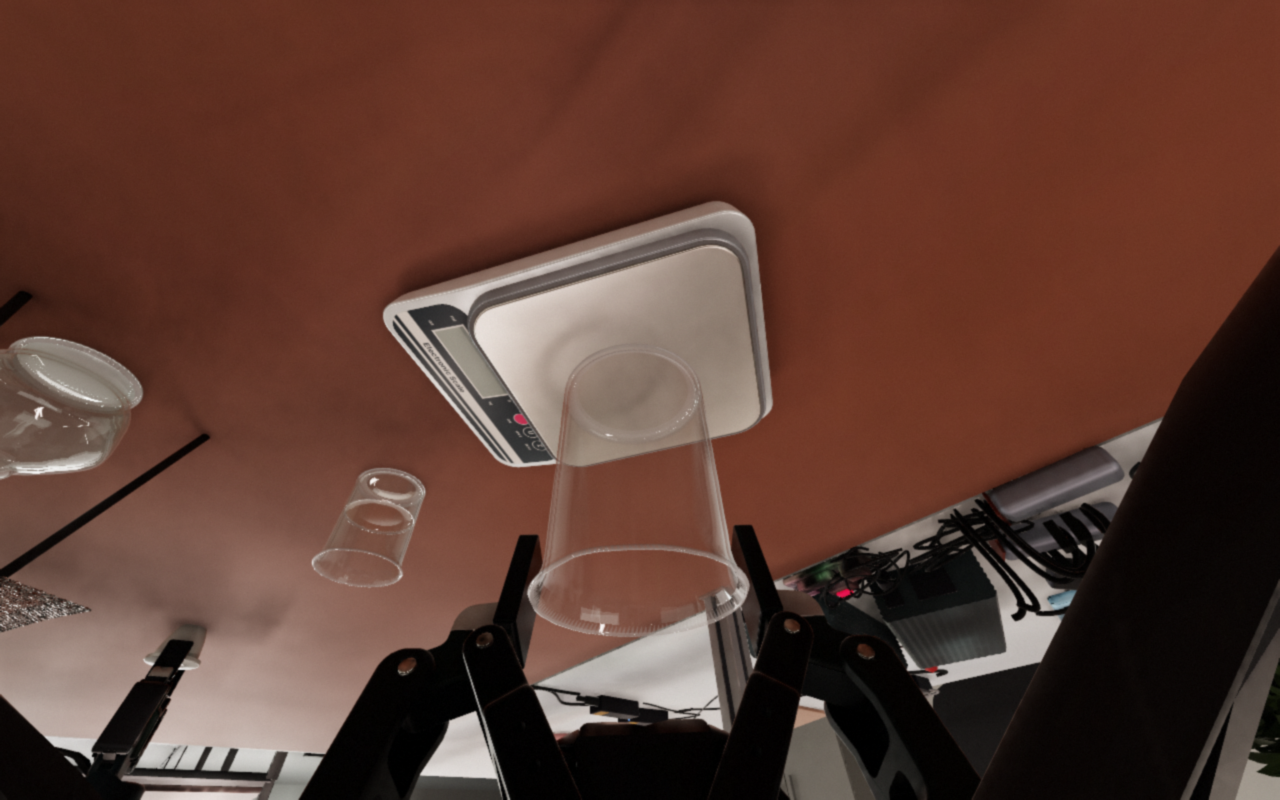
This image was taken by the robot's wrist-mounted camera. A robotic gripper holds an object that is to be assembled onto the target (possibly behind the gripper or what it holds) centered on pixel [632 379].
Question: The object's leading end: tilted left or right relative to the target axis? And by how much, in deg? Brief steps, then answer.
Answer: Leading end at x=633, y=394
50 mm back along its center line: x=635, y=479
If it were straight, that would be at x=638, y=478
The difference has a component of 2.3 px left
At about 2.43 px/mm, that's 2.3 / 2.43 = 0.9 mm
Its rear end leans asin(0.9 / 50) = 1° that way, so its leading end points right
Answer: 1 degree right
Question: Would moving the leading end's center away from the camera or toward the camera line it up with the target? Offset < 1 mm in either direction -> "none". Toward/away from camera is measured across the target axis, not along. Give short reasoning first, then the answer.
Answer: Leading end at x=633, y=394, target at x=632, y=379
Gap along the axis ≈ 30.1 mm
Pushed straight on, it lands at x=630, y=356
Its miss has a component of 22.9 px toward the camera
Scale that way ≈ 1.39 px/mm
Offset = 22.9 / 1.39 = 16.5 mm
Answer: away
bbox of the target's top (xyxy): [457, 234, 764, 471]
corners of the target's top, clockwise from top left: x=457, y=315, x=739, y=234, x=764, y=427, x=563, y=471
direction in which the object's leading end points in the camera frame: [-0.03, -0.71, 0.71]
